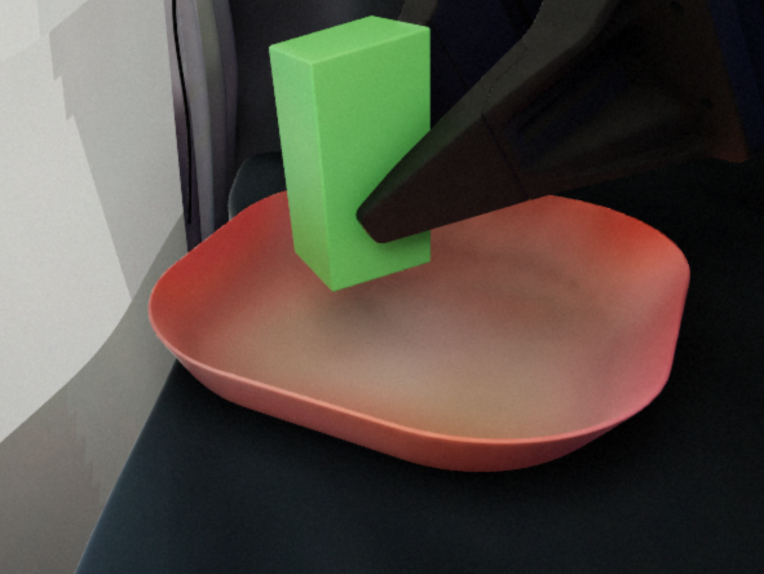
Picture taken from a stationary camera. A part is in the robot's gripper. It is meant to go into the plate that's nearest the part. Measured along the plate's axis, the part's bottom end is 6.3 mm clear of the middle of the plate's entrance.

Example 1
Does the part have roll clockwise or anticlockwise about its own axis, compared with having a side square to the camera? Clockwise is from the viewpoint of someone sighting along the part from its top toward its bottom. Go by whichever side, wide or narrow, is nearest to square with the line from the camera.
anticlockwise

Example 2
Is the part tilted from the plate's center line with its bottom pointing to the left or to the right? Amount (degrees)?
5 degrees right

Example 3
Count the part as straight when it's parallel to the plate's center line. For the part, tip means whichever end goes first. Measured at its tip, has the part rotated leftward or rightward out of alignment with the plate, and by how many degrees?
Rightward, 5°

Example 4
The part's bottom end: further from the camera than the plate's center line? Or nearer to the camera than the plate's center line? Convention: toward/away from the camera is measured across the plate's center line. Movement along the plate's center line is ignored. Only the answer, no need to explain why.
nearer

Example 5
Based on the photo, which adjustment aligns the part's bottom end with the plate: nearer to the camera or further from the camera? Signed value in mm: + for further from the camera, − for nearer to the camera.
+4.6
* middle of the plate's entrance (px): [401, 269]
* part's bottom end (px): [358, 257]
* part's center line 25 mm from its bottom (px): [353, 174]
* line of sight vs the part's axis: 62 degrees
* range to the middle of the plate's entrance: 21.2 cm
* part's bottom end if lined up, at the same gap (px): [403, 250]
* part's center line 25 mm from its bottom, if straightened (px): [362, 173]
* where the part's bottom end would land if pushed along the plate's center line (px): [358, 276]
